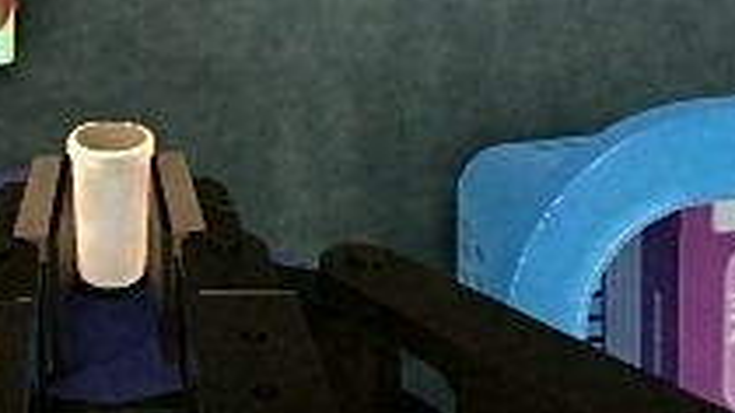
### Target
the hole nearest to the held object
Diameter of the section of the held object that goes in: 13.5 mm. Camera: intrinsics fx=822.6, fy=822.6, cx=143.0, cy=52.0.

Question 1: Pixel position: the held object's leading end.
(111, 270)
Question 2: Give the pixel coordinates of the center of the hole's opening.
(109, 280)
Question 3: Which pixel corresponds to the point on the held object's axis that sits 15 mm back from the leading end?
(111, 199)
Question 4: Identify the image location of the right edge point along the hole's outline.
(148, 279)
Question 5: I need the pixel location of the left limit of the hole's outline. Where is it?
(70, 282)
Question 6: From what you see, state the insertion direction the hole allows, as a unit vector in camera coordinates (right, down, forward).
[0.01, 0.98, 0.18]
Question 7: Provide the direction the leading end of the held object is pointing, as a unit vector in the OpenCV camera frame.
[-0.01, 0.95, 0.32]
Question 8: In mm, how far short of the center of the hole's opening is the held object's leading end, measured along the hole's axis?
4.7 mm
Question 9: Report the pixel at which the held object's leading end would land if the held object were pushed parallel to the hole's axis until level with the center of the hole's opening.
(112, 293)
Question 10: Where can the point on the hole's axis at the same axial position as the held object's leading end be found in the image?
(108, 258)
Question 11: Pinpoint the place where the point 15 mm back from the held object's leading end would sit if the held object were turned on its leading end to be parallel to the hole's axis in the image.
(109, 194)
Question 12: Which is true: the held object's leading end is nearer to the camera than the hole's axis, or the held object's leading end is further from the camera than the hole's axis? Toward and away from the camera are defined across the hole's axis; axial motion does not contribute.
Nearer
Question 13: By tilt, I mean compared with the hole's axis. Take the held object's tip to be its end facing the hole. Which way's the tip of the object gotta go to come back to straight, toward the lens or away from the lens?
Toward
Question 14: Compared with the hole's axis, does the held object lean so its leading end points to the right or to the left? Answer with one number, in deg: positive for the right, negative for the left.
-1
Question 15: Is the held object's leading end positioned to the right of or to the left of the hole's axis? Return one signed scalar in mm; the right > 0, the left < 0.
0.5
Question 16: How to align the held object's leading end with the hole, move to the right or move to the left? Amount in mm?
Left, 0.5 mm
